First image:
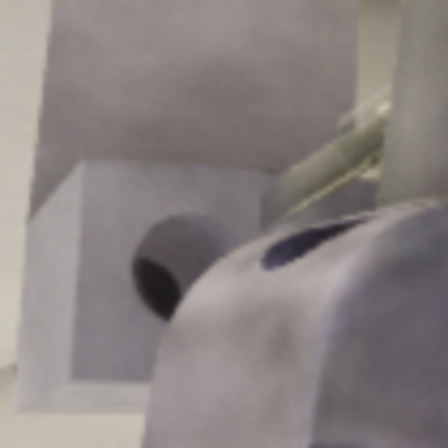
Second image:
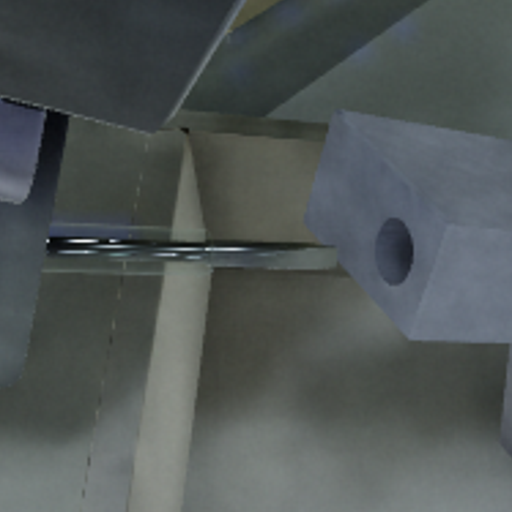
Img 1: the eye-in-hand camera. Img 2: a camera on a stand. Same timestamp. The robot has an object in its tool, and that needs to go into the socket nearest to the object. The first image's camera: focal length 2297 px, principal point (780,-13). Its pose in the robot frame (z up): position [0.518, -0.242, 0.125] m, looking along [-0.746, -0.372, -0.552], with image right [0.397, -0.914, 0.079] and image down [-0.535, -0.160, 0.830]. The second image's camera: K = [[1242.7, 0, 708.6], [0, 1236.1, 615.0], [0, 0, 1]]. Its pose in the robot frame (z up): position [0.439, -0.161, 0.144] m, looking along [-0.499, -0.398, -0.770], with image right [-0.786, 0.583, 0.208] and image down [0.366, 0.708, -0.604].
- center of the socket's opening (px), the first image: (190,268)
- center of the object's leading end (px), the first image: (263,214)
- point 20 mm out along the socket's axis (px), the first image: (251,229)
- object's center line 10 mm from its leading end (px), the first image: (342,163)
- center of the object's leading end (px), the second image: (336,257)
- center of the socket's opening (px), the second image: (393,251)
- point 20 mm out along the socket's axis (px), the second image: (220,236)
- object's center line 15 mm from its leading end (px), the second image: (190,252)
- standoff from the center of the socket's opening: 4.2 mm
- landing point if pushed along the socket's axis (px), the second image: (369,260)
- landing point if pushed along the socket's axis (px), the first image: (250,222)

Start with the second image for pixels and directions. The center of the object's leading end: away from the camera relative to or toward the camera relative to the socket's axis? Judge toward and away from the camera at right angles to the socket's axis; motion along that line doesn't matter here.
away

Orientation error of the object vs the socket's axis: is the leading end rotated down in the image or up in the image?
up

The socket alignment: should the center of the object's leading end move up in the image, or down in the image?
up

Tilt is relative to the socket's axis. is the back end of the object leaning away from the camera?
yes

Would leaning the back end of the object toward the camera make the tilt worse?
No
